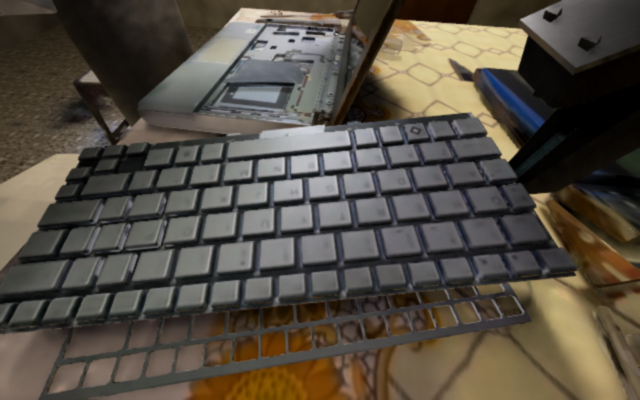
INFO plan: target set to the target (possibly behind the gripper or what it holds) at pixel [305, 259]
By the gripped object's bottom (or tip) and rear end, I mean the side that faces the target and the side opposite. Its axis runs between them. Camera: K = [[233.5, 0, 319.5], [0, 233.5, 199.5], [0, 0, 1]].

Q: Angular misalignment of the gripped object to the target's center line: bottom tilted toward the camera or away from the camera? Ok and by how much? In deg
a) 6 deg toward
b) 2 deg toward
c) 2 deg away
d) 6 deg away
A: d
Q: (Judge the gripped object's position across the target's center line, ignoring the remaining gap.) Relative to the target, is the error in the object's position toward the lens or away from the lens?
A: Away from the lens
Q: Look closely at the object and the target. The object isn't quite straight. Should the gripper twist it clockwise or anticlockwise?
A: anticlockwise
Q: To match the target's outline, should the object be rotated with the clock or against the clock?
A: against
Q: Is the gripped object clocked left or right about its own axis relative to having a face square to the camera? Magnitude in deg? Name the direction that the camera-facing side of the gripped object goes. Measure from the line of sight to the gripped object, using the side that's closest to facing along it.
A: left, 17 deg
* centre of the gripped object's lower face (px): (279, 198)
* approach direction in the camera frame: [-0.05, 0.61, 0.79]
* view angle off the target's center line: 23 deg
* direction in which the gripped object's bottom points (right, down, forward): [0.05, 0.52, 0.85]
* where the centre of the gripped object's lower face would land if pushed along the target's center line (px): (285, 238)
